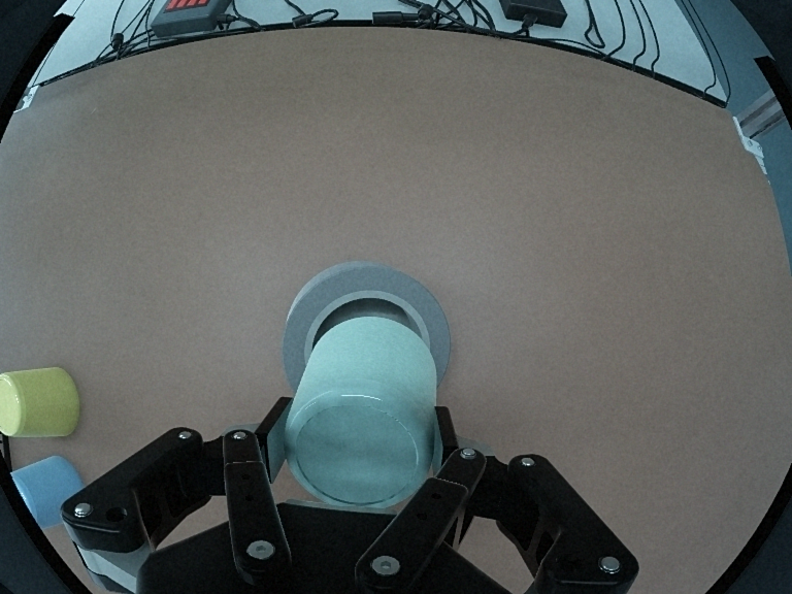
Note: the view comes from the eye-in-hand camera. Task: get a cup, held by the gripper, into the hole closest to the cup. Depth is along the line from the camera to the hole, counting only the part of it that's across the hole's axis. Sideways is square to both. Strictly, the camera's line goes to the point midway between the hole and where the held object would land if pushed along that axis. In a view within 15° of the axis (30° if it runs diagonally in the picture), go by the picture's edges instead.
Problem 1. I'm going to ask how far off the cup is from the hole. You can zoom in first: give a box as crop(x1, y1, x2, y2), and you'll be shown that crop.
crop(250, 230, 500, 480)
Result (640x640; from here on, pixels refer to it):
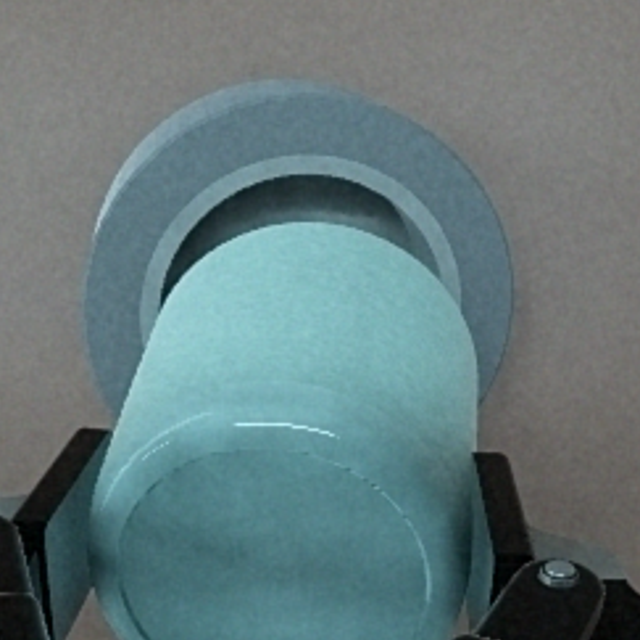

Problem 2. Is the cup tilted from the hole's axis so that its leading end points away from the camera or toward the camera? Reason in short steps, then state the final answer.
Leading end at (311, 384)
50 mm back along its center line: (290, 490)
If it were straight, that would be at (354, 492)
The difference has a component of 22.7 px toward the camera
At about 4.9 px/mm, that's 22.7 / 4.9 = 4.6 mm
Its rear end leans asin(4.6 / 50) = 5° that way, so its leading end points away from the camera
Answer: Away

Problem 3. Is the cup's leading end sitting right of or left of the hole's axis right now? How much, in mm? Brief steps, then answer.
Leading end at (311, 384), hole at (304, 316)
Gap along the axis ≈ 37.0 mm
Pushed straight in, it lands at (289, 329)
Its miss has a component of 18.3 px left
Scale that way ≈ 3.88 px/mm
Offset = 18.3 / 3.88 = 4.7 mm
Answer: Left, 4.7 mm

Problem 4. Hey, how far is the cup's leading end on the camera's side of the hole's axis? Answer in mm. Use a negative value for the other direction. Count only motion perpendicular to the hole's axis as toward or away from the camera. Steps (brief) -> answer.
Leading end at (311, 384), hole at (304, 316)
Gap along the axis ≈ 37.0 mm
Pushed straight in, it lands at (289, 329)
Its miss has a component of 5.7 px away from the camera
Scale that way ≈ 3.64 px/mm
Offset = 5.7 / 3.64 = 1.6 mm
Answer: -1.6

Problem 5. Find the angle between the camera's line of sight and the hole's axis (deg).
20 degrees

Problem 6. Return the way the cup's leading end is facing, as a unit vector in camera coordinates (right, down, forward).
[0.01, -0.17, 0.99]

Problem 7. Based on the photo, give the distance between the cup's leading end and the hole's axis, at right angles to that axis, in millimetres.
5.0 mm
